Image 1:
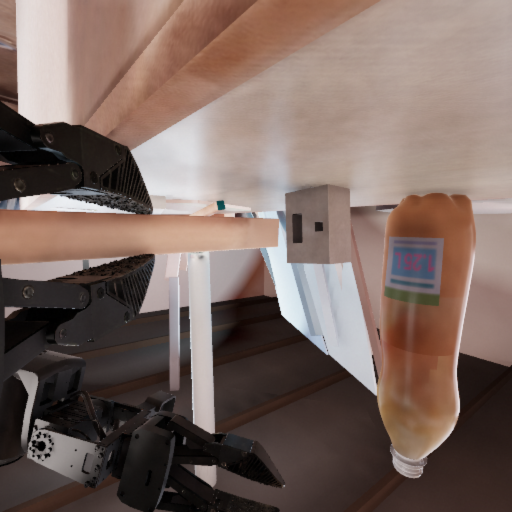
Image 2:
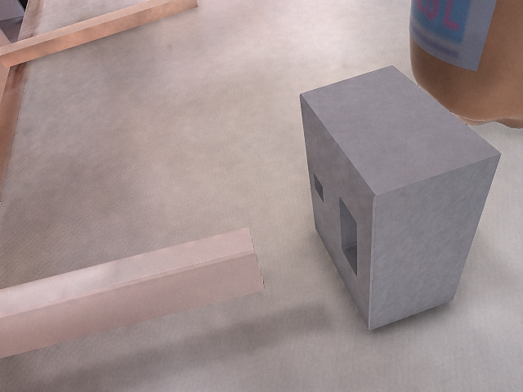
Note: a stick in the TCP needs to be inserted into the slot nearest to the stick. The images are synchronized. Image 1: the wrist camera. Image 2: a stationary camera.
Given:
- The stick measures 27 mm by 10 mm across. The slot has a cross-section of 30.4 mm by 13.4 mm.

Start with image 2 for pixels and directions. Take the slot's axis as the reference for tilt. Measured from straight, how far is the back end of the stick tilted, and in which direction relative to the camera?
1.7°, away from the camera
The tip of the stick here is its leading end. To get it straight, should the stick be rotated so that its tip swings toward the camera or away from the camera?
Away from the camera
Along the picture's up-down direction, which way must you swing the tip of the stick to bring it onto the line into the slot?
Upward
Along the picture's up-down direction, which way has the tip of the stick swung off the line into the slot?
Downward
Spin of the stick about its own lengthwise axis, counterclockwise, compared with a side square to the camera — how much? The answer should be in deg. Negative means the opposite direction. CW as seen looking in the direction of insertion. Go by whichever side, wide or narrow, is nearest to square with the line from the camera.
30.4
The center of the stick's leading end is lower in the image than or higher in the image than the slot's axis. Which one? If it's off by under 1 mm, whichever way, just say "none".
Higher
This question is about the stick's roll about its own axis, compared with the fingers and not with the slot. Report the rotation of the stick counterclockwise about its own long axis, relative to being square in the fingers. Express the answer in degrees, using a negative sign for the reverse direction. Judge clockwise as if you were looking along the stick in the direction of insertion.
-3.2
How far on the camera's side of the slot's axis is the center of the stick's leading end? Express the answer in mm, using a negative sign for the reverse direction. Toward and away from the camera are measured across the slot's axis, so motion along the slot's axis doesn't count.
3.7
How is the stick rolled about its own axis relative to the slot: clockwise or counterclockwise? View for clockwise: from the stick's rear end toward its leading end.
Clockwise
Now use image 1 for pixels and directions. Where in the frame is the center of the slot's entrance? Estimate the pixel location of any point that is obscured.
[297, 228]
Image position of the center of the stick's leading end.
[274, 232]
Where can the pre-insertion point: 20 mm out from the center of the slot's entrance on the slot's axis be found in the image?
[283, 228]
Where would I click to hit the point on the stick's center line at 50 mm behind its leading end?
[235, 233]
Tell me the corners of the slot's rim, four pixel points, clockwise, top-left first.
[292, 214], [301, 212], [302, 242], [292, 243]
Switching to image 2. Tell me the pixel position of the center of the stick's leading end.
[257, 260]
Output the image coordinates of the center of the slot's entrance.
[348, 238]
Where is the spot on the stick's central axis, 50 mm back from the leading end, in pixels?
[109, 297]
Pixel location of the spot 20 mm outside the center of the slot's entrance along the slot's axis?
[294, 256]
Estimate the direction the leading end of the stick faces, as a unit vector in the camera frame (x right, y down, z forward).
[0.97, -0.24, 0.03]
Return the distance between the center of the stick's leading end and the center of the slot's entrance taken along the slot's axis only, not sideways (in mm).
32.5 mm
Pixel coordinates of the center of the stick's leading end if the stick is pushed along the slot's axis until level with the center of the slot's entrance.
[347, 229]
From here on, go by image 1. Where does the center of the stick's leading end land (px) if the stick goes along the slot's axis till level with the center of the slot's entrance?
[297, 232]
